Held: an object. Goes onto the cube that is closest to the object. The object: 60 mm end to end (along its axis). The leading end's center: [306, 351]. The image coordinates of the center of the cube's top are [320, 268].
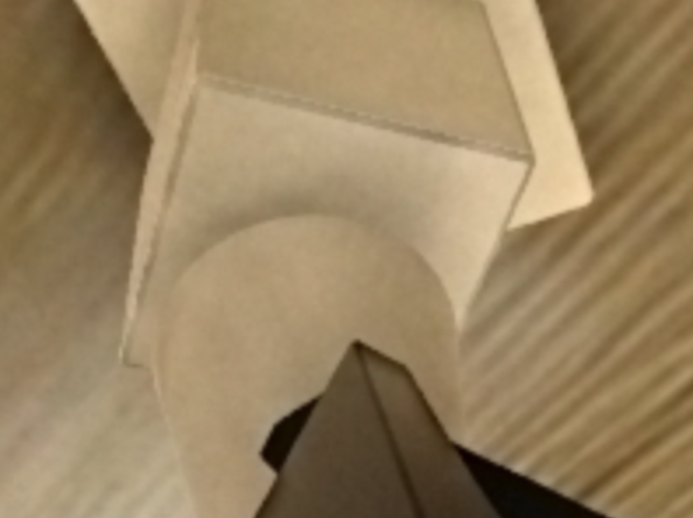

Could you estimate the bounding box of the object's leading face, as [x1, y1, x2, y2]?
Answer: [152, 212, 456, 476]
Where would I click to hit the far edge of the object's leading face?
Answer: [317, 476]
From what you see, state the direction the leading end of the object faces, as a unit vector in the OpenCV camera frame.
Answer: [-0.14, -0.42, 0.90]
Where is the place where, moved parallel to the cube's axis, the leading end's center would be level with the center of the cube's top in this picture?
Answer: [303, 278]
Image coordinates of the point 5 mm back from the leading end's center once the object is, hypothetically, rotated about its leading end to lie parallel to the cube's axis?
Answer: [309, 395]
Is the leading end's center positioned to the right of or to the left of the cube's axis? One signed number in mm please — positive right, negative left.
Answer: -2
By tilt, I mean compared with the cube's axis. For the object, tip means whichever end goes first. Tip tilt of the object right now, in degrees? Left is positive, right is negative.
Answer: +4.2°
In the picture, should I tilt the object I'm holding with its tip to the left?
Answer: No
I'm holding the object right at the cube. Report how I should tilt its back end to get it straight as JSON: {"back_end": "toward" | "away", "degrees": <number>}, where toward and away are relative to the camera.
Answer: {"back_end": "away", "degrees": 11.7}
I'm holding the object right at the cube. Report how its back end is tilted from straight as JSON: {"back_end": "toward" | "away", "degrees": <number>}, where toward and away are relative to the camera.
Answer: {"back_end": "toward", "degrees": 11.7}
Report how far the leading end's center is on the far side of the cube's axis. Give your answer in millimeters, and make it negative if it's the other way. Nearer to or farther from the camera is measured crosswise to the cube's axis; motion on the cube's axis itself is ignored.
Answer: 1
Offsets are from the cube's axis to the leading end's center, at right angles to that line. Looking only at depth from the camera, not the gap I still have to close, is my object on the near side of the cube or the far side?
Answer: It's on the far side.
